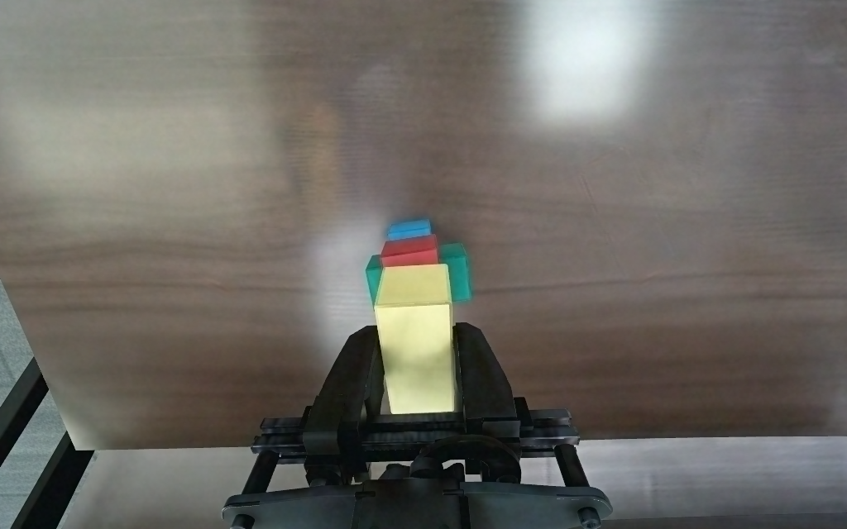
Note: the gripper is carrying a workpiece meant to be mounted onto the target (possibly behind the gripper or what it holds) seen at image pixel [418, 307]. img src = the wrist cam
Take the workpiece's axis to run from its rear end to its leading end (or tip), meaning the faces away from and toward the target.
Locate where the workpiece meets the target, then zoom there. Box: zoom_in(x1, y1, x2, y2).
zoom_in(290, 190, 530, 430)
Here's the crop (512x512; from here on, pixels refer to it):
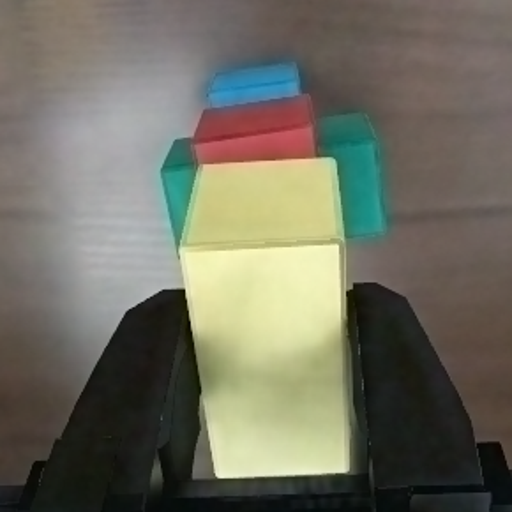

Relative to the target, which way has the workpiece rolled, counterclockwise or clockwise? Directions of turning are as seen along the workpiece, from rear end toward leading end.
clockwise

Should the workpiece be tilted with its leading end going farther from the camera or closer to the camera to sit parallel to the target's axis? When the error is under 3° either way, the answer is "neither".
farther
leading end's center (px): x=275, y=278
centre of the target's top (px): x=272, y=251
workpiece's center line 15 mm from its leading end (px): x=274, y=325
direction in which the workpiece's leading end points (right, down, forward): [-0.01, -0.50, 0.87]
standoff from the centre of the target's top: 13.5 mm
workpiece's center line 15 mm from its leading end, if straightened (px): x=275, y=313
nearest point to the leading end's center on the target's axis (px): x=272, y=278
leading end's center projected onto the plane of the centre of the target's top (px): x=275, y=251
